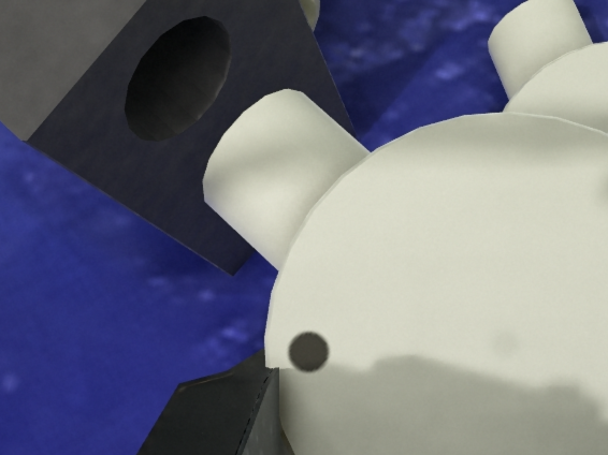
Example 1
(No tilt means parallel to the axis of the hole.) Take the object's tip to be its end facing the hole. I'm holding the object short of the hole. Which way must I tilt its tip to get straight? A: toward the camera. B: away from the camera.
B
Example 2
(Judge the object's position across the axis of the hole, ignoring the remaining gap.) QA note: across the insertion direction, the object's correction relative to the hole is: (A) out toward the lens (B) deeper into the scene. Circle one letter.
B
